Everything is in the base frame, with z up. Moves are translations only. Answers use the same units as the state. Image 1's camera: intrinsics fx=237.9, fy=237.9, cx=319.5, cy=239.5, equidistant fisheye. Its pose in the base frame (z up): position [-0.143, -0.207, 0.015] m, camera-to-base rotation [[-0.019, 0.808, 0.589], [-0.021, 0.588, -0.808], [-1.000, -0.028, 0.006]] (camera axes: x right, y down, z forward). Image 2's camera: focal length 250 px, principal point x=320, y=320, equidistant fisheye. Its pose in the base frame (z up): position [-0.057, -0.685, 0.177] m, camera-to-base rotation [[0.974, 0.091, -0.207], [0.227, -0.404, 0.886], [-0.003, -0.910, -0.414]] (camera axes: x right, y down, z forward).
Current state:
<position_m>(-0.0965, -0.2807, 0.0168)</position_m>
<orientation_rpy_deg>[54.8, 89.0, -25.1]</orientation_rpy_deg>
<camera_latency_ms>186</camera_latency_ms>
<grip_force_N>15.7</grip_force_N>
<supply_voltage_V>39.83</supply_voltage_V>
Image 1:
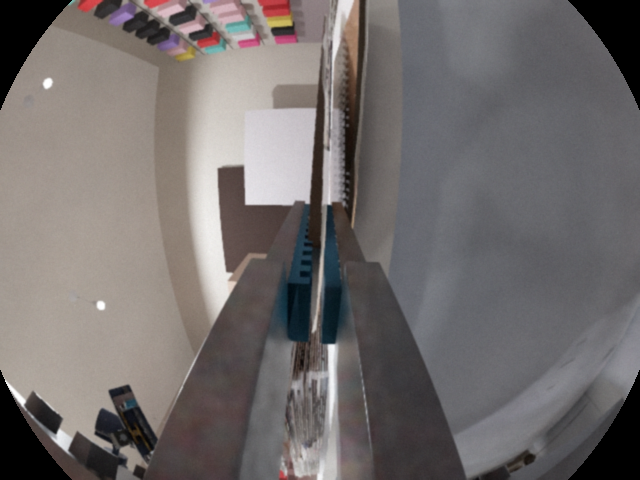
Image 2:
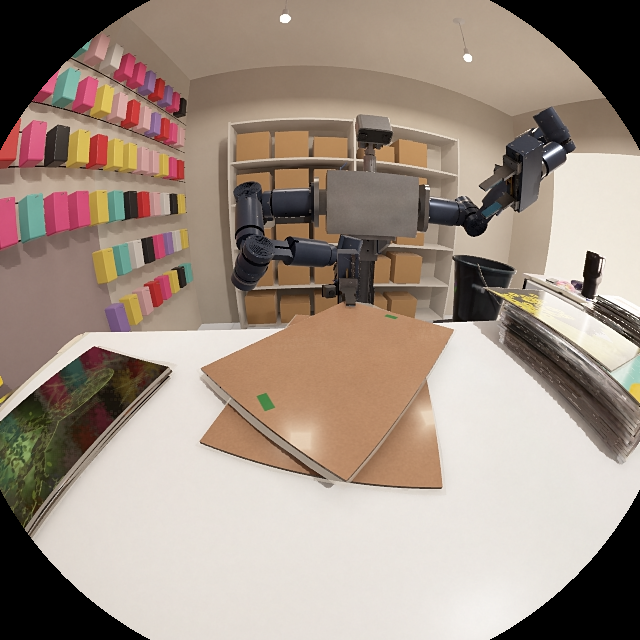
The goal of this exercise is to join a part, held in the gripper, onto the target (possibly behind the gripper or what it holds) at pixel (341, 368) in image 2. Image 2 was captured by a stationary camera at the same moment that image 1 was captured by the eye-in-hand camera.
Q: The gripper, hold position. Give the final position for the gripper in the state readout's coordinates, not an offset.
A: (-0.0965, -0.2807, 0.0168)
